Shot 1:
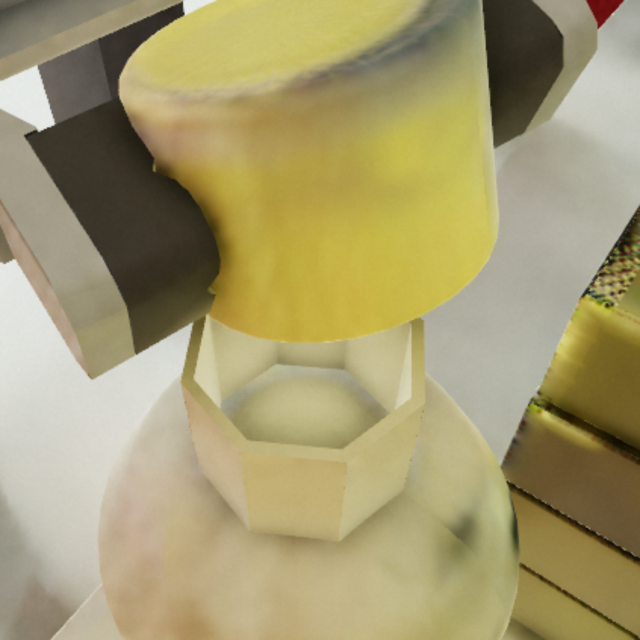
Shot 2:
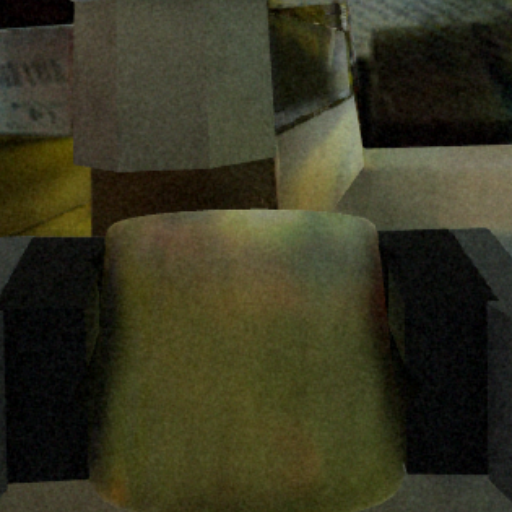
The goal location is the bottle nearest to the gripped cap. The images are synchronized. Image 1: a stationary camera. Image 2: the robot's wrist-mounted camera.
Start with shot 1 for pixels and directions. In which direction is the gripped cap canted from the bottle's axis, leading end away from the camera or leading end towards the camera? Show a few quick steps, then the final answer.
If it were straight, the gripped cap would be seen about 43° from end-on
It's seen about 56° from end-on
Its rear end leans 56 - 43 = 13° away from the camera, so its leading end points towards the camera
So: towards
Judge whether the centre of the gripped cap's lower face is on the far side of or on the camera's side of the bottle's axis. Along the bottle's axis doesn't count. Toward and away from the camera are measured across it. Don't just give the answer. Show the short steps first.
Shot 1: leading end at (336, 246), bottle at (303, 350)
Shot 2: leading end at (240, 224), bottle at (179, 155)
Let g be the gap along the axis, d the offset away from shot 1's camera, and s the offset to the right in shot 1
s ≈ 3.2 mm
In shot 1 it looks 11.5 mm out along the axis: 0.57 g + 0.82 d - 0.03 s = 11.5
In shot 2 it looks 8.7 mm out along the axis: 0.99 g + 0.1 d - 0.07 s = 8.7
Solving: g = 8.2 mm, d = 8.5 mm
So: far side
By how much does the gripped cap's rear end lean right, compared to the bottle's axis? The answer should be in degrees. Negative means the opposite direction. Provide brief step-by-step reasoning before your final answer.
Leading end at (336, 246)
20 mm back along its center line: (299, 74)
If it were straight, that would be at (345, 94)
The difference has a component of 46.8 px left
At about 10.91 px/mm, that's 46.8 / 10.91 = 4.3 mm
Its rear end leans asin(4.3 / 20) = 12° that way, so its leading end points right
So: -12
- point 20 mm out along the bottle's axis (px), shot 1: (304, 225)
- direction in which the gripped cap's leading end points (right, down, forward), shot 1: [0.26, 0.77, 0.58]
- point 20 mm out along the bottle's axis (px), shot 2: (184, 318)
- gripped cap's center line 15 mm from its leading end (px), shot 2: (243, 368)
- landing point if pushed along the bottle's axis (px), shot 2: (237, 156)
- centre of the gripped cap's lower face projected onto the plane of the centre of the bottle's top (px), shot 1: (334, 292)
